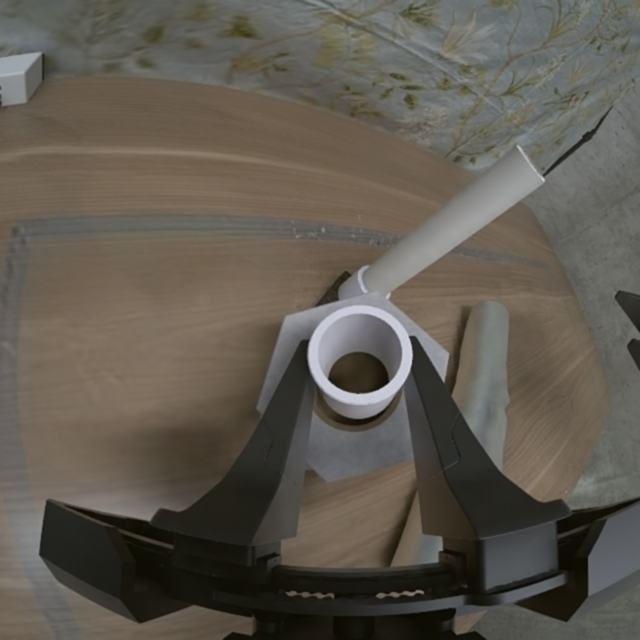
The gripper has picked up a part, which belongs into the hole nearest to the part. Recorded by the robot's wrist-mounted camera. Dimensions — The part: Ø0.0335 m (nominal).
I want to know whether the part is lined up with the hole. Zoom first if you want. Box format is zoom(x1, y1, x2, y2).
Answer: zoom(280, 300, 460, 480)
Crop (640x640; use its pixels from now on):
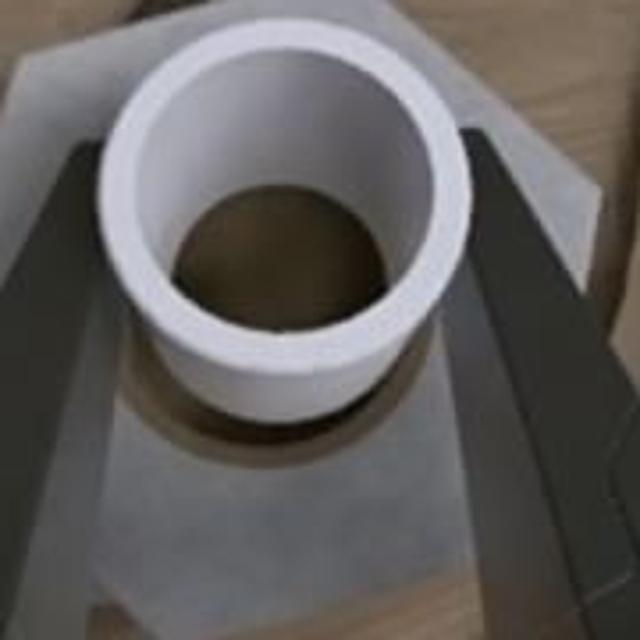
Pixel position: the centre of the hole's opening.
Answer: [263, 293]
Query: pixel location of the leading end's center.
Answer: [278, 287]
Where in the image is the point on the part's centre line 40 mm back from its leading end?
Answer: [284, 187]
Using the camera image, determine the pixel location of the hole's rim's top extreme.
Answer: [259, 145]
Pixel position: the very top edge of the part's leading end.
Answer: [274, 158]
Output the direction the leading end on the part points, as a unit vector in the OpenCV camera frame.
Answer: [0.10, 0.40, 0.91]
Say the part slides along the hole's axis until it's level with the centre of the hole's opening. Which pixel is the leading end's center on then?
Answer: [278, 290]
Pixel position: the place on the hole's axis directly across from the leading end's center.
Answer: [263, 290]
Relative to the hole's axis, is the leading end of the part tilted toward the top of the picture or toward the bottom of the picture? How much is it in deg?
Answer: down, 4°
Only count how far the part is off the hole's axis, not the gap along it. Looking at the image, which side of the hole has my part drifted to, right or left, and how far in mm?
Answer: Right, 1.9 mm
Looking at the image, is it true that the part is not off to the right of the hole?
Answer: No
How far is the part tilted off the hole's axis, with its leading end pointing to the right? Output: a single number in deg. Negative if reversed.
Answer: 0
